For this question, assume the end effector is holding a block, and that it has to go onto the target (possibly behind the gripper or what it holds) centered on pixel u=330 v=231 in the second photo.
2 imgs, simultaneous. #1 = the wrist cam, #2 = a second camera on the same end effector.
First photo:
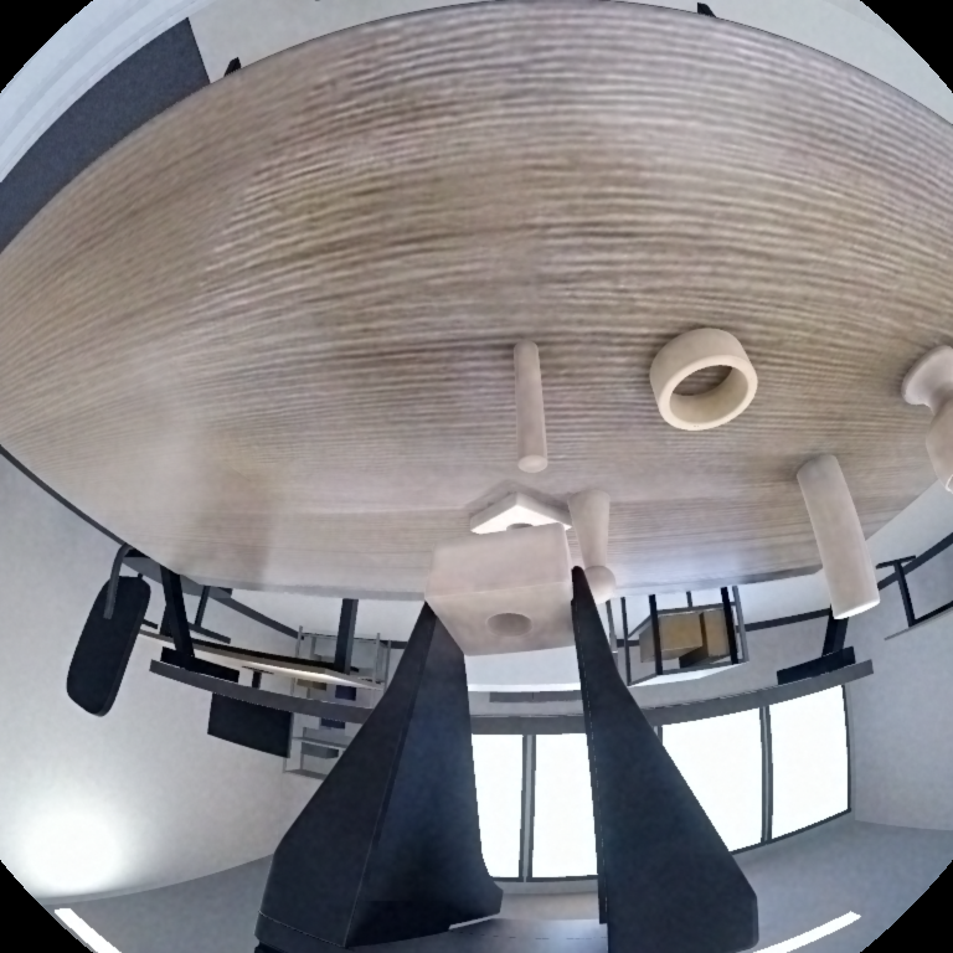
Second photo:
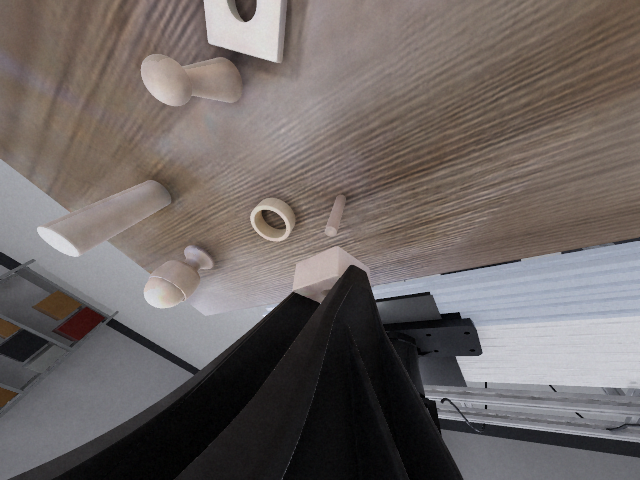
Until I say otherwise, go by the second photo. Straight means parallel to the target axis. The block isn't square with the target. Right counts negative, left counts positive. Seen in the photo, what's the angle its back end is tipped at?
-11°

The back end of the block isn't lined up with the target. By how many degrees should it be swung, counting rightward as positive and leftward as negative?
-11°

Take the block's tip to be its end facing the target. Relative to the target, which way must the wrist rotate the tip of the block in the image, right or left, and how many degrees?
Right, 11 degrees

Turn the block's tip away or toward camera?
away

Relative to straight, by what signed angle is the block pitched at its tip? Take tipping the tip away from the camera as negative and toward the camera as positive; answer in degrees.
+14°

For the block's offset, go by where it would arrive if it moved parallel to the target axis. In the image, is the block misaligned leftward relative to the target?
No

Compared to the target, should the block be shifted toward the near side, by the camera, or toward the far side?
Toward the far side, 2 mm.

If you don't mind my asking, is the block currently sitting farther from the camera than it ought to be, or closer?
closer

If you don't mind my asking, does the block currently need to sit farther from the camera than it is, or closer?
farther
